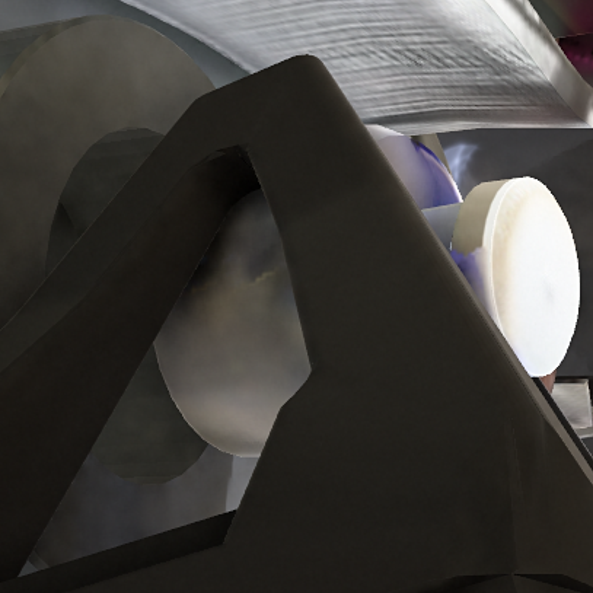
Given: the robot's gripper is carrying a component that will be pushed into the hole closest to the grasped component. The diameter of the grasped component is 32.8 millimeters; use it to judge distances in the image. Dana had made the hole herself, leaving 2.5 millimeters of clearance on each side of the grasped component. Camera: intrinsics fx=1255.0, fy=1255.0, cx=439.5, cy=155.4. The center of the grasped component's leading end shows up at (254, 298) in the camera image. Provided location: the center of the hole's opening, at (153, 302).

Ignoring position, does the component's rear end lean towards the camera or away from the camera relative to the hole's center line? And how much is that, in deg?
towards, 10°
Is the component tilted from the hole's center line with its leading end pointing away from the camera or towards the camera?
away
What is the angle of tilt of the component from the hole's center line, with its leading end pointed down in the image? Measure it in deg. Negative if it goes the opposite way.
-1
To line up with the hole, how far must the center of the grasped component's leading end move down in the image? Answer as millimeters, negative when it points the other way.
-1
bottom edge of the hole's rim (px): (166, 482)
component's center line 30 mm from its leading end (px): (508, 282)
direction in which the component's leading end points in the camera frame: [-0.87, 0.11, 0.48]
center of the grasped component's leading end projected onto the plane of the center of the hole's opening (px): (164, 306)
